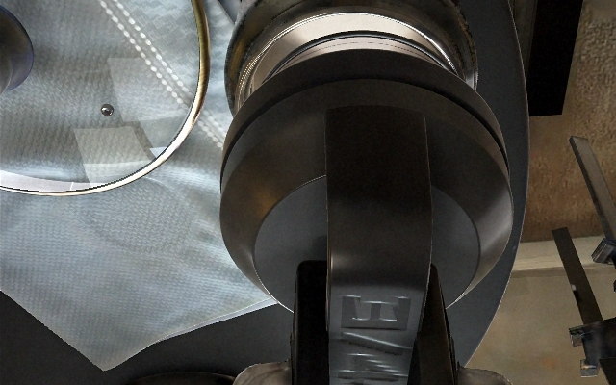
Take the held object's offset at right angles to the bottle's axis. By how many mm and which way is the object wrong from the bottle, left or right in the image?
3 mm right
